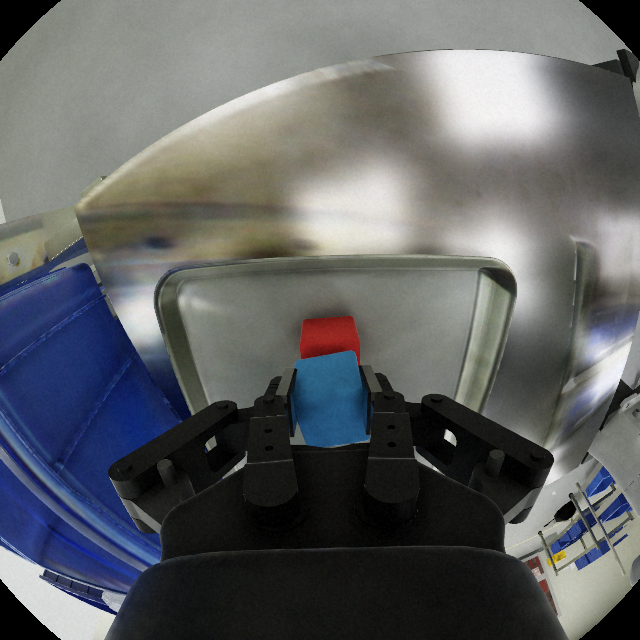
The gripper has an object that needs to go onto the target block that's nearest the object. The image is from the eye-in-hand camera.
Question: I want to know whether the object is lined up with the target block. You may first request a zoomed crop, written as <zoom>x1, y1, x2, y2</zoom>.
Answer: <zoom>250, 310, 380, 440</zoom>
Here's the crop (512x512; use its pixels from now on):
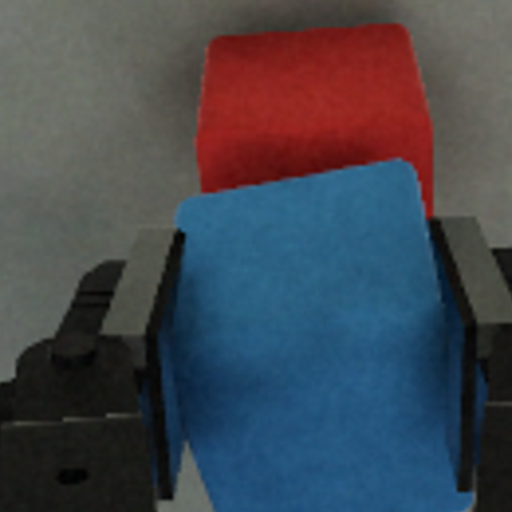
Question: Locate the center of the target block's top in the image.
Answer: (321, 239)
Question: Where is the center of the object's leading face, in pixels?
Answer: (317, 278)
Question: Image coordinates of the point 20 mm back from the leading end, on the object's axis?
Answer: (321, 366)
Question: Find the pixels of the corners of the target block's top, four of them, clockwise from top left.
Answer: (195, 140), (431, 123), (433, 325), (223, 339)
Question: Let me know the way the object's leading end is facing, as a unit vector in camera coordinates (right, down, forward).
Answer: [0.01, -0.41, 0.91]
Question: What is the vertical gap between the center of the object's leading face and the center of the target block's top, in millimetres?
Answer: 10.1
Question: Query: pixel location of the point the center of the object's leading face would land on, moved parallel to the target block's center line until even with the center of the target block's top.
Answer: (315, 238)
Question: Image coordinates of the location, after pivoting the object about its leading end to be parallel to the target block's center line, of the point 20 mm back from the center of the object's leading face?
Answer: (322, 368)
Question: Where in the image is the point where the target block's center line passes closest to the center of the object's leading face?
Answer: (323, 278)
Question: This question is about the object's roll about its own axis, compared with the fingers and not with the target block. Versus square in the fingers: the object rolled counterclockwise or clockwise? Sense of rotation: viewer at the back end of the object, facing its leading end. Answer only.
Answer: counterclockwise
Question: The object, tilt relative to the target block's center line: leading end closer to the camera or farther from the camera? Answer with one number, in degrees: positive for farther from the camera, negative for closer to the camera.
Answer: 1
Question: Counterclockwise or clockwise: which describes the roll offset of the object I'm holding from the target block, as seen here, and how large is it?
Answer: Counterclockwise, 8°.
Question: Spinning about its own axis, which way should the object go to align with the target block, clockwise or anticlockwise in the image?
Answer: It should go clockwise.
